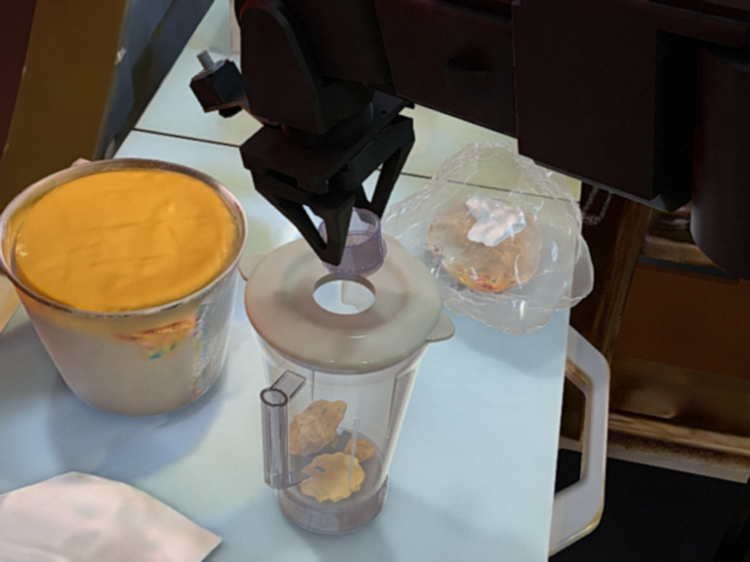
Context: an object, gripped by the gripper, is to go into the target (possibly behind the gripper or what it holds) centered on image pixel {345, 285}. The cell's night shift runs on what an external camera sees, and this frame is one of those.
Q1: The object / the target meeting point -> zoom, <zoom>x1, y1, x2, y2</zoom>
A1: <zoom>240, 160, 500, 420</zoom>
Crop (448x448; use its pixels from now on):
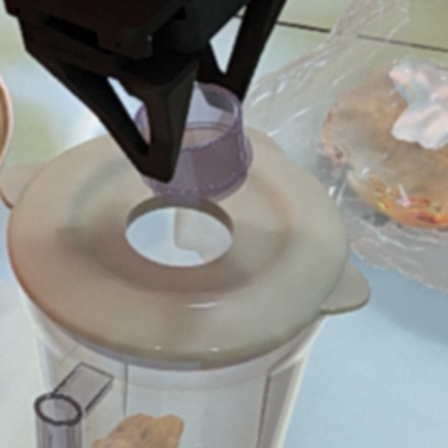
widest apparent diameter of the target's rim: 226 px
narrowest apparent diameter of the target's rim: 147 px
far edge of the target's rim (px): [186, 146]
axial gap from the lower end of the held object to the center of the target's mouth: 22 mm
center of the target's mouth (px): [180, 217]
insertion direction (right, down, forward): [-0.07, 0.76, 0.65]
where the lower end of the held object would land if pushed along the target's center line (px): [194, 216]
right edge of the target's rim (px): [293, 225]
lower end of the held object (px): [197, 174]

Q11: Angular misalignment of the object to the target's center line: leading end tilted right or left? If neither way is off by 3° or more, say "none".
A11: right

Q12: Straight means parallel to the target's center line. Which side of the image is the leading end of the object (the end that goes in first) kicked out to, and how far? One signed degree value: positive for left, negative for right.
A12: -11°
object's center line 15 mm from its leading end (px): [192, 145]
